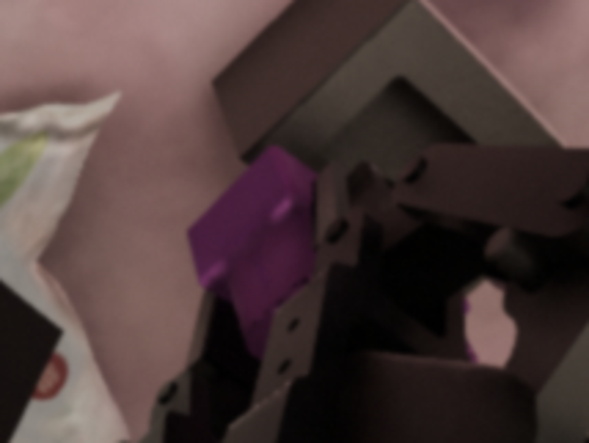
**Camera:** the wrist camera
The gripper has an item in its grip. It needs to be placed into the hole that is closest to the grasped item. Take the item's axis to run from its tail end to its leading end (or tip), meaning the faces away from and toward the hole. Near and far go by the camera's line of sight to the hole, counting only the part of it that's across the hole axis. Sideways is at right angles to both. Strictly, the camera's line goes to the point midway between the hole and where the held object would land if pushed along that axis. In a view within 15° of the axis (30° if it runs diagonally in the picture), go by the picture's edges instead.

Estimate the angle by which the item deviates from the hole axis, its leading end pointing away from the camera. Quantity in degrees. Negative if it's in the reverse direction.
3

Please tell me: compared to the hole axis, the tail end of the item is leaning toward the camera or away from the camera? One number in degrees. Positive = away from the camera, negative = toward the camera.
-3

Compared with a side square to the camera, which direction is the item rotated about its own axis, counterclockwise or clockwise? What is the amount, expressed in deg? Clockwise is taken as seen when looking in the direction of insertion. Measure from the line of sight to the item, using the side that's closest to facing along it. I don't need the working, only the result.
27 degrees counterclockwise

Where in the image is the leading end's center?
[323, 250]

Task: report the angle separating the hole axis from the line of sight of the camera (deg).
45

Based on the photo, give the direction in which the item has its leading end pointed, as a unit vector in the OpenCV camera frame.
[-0.24, -0.41, 0.88]

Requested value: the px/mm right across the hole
4.1

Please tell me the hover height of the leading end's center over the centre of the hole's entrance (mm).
6

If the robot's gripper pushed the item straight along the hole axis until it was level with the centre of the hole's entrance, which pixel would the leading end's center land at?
[316, 233]
